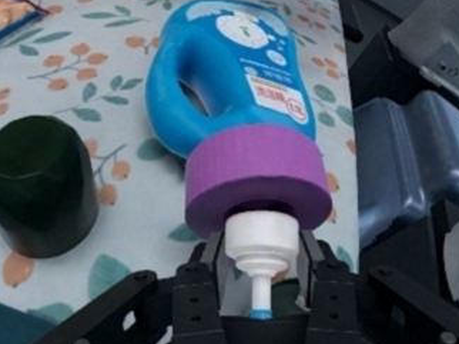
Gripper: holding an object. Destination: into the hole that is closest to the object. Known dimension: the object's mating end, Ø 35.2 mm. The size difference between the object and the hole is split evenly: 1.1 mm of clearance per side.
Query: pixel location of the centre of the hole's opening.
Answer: (259, 218)
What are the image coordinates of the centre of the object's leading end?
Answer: (262, 223)
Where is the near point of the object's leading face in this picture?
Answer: (260, 210)
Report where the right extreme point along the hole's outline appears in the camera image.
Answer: (296, 214)
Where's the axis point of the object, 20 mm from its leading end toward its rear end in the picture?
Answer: (261, 264)
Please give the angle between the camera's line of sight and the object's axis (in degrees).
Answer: 70
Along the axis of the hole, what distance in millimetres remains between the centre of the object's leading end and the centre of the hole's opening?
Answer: 4 mm
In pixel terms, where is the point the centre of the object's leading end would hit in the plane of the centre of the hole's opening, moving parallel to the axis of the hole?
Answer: (261, 216)
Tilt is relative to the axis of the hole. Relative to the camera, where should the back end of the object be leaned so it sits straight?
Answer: Toward the camera
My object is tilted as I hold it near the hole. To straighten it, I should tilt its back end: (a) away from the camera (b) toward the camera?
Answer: b
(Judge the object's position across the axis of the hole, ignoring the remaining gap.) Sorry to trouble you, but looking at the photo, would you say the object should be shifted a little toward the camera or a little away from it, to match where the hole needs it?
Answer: away
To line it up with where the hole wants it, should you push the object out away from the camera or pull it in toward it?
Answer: Push out
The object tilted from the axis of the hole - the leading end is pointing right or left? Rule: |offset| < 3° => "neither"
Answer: Right
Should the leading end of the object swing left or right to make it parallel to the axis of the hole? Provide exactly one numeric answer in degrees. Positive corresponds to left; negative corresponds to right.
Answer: 6
